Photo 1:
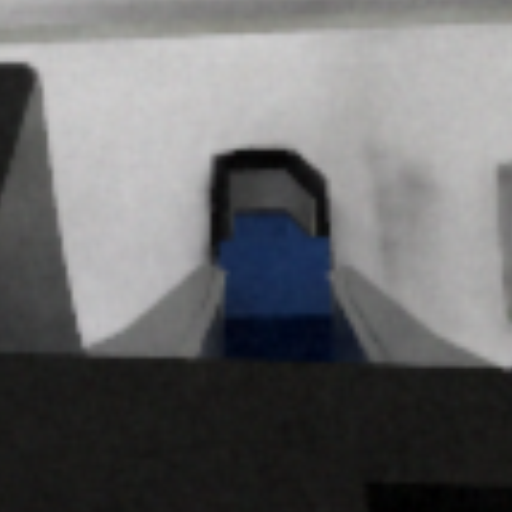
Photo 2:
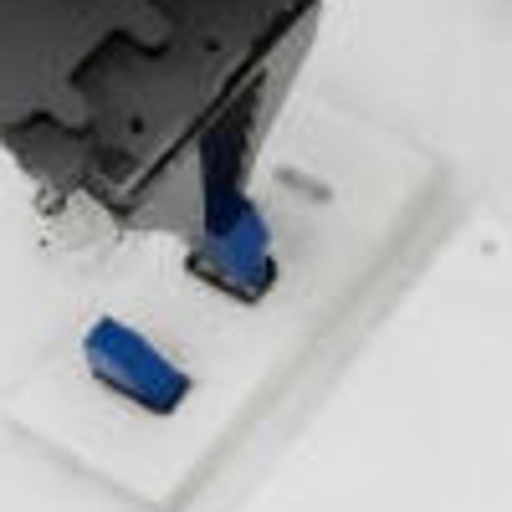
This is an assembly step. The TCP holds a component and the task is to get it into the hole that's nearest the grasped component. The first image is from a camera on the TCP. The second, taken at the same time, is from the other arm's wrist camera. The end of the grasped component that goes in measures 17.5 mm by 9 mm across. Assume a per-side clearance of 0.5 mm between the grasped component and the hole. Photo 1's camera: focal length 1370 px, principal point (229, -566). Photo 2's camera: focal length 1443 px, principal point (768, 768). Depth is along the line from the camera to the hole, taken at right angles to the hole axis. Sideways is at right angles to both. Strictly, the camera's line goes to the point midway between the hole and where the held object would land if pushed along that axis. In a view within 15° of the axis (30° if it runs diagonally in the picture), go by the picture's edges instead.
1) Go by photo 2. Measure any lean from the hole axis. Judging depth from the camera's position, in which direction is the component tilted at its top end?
Toward the camera's position
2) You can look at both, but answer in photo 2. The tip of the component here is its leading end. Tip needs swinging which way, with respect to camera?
Toward the camera.
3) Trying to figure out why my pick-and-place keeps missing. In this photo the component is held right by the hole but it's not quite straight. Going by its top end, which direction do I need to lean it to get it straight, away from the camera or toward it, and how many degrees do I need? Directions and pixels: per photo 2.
Away from the camera, 6°
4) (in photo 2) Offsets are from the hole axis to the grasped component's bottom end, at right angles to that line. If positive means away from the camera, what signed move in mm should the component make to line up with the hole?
+2 mm
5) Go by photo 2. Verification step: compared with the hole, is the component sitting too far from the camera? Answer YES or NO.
NO
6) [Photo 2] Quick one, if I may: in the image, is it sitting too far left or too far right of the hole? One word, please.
right
